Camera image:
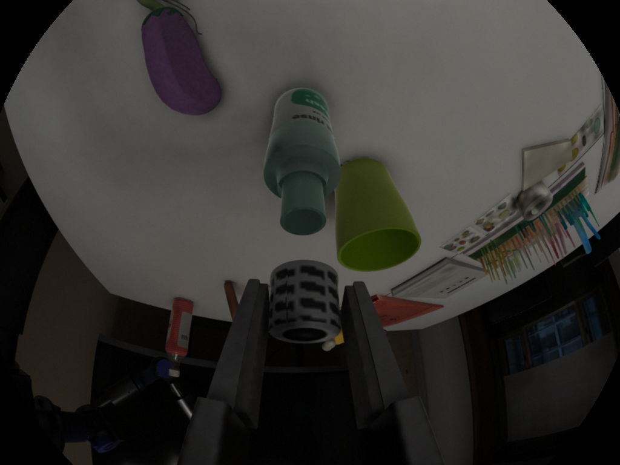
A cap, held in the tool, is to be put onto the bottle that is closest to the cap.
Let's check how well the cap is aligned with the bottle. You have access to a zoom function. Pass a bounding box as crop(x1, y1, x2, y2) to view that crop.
crop(200, 160, 420, 380)
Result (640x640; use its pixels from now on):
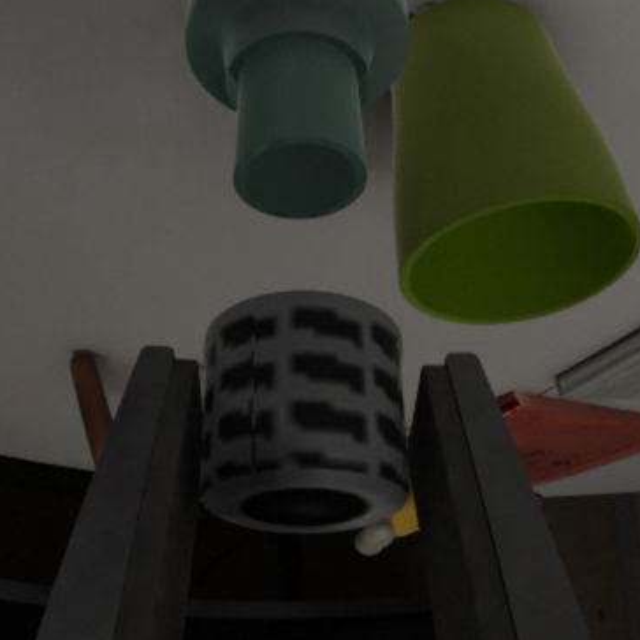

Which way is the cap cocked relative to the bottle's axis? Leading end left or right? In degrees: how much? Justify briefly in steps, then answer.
Leading end at (303, 348)
20 mm back along its center line: (304, 484)
If it were straight, that would be at (307, 490)
The difference has a component of 2.2 px left
At about 8.03 px/mm, that's 2.2 / 8.03 = 0.3 mm
Its rear end leans asin(0.3 / 20) = 1° that way, so its leading end points right
Final answer: Right, 1°

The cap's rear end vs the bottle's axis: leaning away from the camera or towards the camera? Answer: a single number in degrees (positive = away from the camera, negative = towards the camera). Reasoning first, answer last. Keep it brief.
If it were straight, the cap would be seen about 67° from end-on
It's seen about 58° from end-on
Its rear end leans 67 - 58 = 9° towards the camera, so its leading end points away from the camera
Final answer: -9

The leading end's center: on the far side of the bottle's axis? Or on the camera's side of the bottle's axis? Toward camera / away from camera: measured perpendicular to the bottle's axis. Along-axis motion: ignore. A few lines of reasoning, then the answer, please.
Leading end at (303, 348), bottle at (300, 181)
Gap along the axis ≈ 24.0 mm
Pushed straight on, it lands at (300, 207)
Its miss has a component of 26.6 px away from the camera
Scale that way ≈ 3.9 px/mm
Offset = 26.6 / 3.9 = 6.8 mm
Final answer: Far side
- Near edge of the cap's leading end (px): (302, 289)
